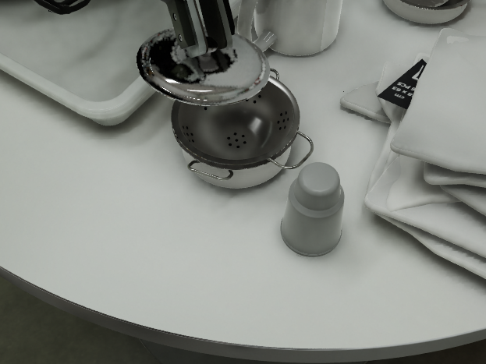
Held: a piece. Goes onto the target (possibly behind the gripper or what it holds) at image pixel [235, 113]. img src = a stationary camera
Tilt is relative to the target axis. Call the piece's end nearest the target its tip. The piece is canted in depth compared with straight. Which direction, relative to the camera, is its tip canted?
Toward the camera

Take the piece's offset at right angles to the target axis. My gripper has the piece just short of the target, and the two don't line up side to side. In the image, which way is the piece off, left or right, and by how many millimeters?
Left, 21.4 mm

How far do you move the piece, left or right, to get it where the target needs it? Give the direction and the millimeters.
21.4 mm right

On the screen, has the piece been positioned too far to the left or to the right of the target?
It has been positioned too far to the left.

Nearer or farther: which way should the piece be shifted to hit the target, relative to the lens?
Nearer

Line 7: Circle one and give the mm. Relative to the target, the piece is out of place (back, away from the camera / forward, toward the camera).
Back, away from the camera, 12.5 mm

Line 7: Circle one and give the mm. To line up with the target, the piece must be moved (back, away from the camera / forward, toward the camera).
Forward, toward the camera, 12.5 mm

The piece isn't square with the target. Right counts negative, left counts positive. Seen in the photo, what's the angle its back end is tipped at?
-8°

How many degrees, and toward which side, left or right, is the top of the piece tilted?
8 degrees, right
